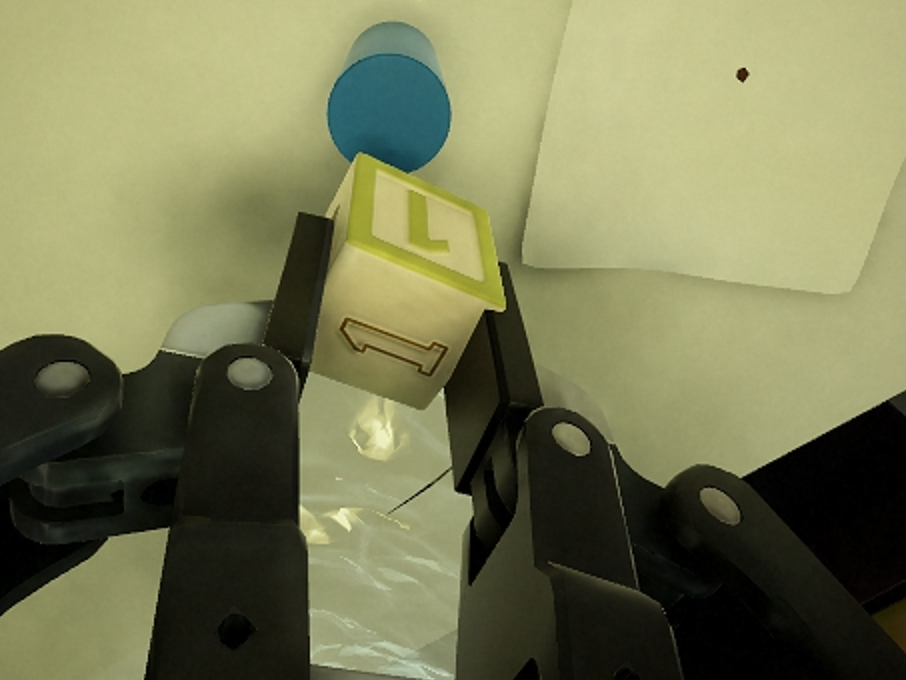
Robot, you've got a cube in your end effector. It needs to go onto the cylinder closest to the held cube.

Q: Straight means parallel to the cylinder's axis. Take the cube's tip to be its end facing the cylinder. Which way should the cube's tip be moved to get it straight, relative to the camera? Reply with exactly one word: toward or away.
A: away
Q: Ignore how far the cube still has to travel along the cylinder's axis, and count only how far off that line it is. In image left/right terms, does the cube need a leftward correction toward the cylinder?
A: Yes
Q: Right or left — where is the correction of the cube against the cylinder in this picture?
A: Left
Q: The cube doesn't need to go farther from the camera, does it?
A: No, it doesn't.
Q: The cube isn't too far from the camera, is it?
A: Yes, it is.
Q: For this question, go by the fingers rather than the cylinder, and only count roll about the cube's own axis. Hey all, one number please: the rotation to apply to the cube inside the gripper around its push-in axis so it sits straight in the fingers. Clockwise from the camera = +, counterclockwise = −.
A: -10°
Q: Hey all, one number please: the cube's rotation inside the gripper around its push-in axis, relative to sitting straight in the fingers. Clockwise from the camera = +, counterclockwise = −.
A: 10°
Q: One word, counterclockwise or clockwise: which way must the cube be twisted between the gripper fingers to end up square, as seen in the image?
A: counterclockwise
